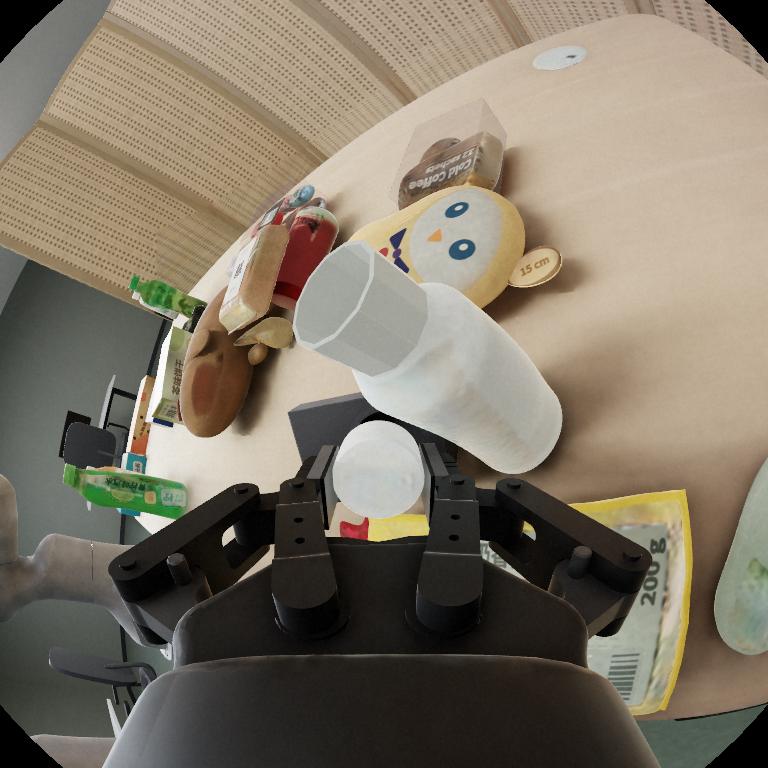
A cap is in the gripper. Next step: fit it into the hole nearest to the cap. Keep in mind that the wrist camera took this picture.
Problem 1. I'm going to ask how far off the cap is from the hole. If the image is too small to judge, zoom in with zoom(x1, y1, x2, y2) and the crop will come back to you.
zoom(300, 380, 440, 520)
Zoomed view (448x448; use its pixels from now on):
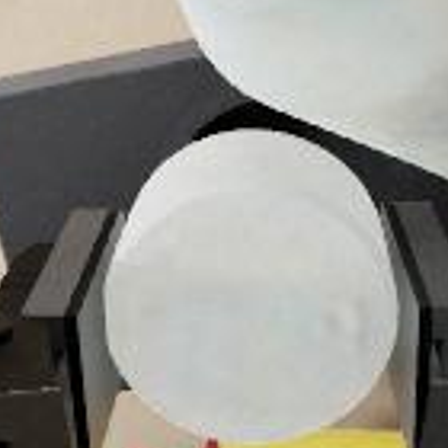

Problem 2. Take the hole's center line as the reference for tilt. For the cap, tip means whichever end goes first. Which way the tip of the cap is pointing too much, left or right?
It points too much to the left.

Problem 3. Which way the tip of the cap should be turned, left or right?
It should be turned to the right.

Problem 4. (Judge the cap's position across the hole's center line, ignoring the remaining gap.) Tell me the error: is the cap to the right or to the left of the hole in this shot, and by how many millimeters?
To the left, 2.0 millimeters

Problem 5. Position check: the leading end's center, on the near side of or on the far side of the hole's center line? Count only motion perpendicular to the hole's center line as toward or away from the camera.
near side

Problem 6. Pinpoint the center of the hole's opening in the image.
(281, 212)

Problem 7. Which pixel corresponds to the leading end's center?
(254, 250)

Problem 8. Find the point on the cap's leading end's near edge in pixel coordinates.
(293, 132)

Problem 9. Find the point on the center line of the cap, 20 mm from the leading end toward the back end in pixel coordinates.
(250, 308)

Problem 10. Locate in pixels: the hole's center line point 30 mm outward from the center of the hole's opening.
(258, 284)

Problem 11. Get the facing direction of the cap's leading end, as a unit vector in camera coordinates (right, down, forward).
[0.02, -0.17, 0.99]

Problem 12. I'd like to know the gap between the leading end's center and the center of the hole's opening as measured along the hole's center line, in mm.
22.9 mm

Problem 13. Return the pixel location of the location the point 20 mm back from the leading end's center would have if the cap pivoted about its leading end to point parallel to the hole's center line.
(234, 307)

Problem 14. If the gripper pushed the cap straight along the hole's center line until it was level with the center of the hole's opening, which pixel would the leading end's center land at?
(272, 199)
